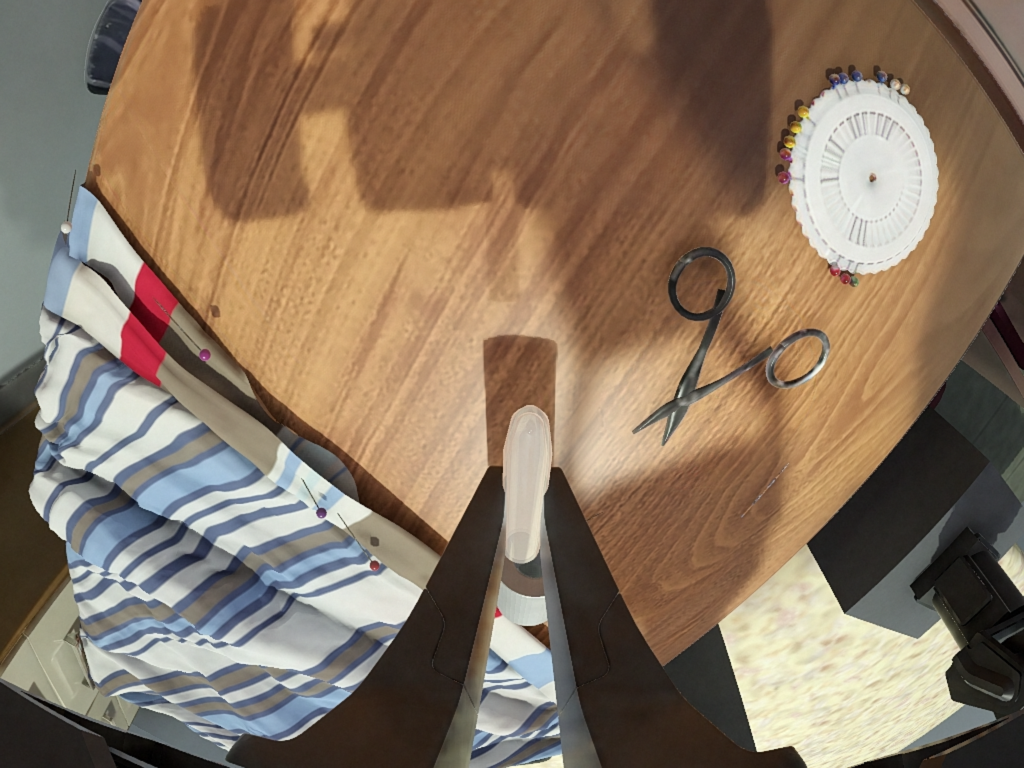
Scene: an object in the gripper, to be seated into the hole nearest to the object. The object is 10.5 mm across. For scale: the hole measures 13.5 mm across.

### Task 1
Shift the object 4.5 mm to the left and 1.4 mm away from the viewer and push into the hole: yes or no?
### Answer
No. That move goes the wrong way. Shift the object 4.5 mm to the right and 1.4 mm away from the viewer. Then slide it straight in.
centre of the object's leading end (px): [520, 545]
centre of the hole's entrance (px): [535, 556]
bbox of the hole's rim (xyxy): [512, 536, 557, 578]
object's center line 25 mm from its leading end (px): [523, 512]
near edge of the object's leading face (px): [518, 563]
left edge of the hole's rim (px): [512, 554]
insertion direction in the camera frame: [-0.02, 0.61, 0.79]
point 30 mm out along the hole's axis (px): [541, 520]
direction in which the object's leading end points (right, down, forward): [-0.01, 0.60, 0.80]
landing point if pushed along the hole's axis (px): [519, 559]
